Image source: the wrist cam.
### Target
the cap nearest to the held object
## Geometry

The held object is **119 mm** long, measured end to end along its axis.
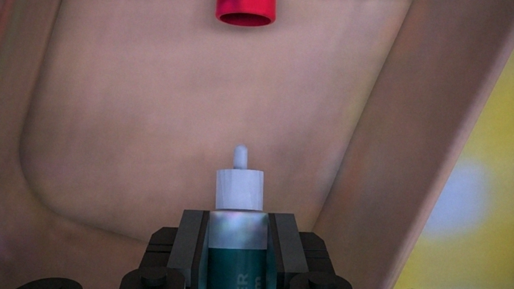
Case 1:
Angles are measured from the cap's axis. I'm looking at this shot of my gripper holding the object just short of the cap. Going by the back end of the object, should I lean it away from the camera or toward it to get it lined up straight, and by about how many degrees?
Away from the camera, 5°
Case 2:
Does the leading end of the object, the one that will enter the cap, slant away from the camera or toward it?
away
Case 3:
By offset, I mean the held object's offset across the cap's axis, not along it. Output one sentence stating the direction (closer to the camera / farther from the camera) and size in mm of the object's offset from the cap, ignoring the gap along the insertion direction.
The object is 1.8 mm farther from the camera.
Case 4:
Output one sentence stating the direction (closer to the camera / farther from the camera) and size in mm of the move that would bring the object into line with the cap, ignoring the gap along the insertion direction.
Move it 1.8 mm closer to the camera.
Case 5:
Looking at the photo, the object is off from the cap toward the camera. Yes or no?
No
